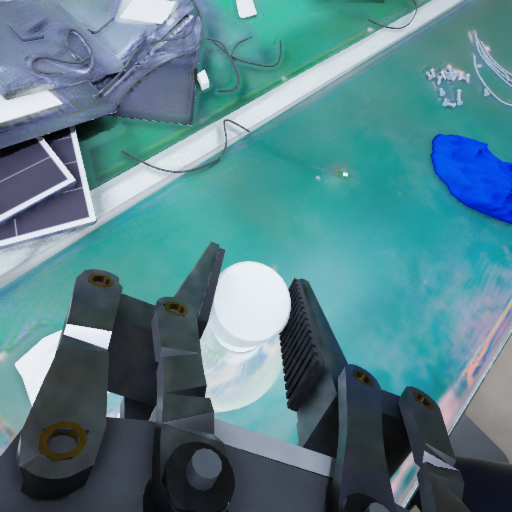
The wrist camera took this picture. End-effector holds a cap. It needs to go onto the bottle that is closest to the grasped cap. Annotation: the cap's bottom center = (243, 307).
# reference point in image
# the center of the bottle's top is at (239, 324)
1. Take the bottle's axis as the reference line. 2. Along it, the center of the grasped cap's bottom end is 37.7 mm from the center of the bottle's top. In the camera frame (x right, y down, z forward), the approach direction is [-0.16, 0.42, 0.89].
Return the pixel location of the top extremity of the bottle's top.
(240, 298)
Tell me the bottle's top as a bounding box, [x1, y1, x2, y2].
[212, 298, 266, 352]
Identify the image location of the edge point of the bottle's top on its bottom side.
(239, 352)
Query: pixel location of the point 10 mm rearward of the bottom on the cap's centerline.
(248, 303)
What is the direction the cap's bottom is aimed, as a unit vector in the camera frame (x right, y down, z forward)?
[-0.26, 0.29, 0.92]
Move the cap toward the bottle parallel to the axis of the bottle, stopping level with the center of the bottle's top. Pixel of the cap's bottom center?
(234, 326)
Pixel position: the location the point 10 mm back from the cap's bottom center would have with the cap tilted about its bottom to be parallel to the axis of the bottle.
(246, 300)
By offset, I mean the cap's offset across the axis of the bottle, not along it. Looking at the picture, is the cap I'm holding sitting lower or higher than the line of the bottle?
lower
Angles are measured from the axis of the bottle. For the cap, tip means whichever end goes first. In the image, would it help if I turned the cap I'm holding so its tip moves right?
Yes
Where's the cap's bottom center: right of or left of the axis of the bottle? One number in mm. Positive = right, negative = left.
-3
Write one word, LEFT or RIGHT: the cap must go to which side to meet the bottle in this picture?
RIGHT
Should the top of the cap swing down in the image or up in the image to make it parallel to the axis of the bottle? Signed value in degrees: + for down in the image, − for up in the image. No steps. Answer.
-7
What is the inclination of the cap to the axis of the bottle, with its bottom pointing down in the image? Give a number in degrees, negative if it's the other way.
-7
